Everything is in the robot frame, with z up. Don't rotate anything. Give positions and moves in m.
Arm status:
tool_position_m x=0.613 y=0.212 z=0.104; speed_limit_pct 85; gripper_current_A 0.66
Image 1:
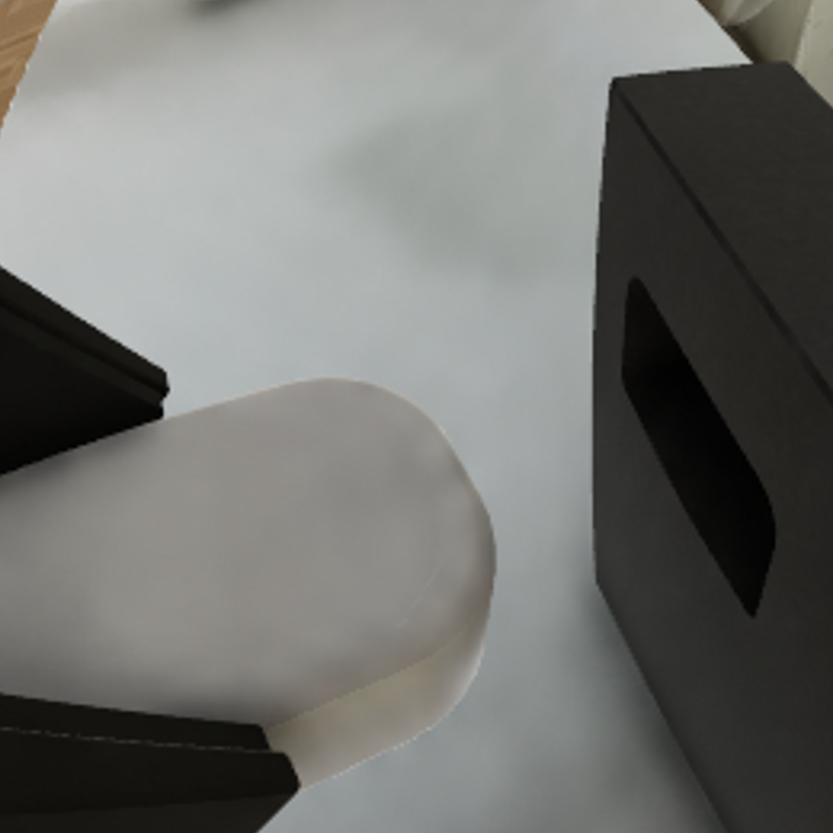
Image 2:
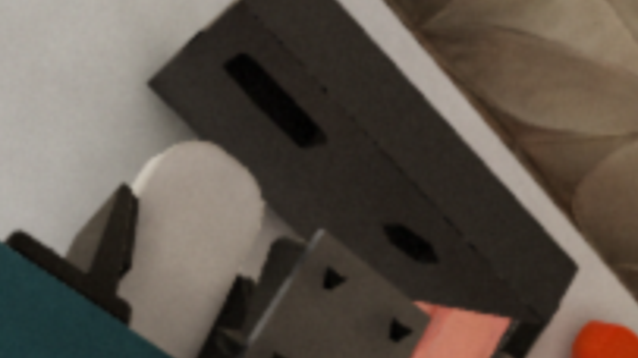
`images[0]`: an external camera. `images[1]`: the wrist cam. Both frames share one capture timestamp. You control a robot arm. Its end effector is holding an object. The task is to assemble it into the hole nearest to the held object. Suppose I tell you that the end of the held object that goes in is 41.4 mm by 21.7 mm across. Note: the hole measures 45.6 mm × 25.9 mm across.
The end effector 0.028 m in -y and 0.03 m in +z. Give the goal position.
x=0.613 y=0.184 z=0.134
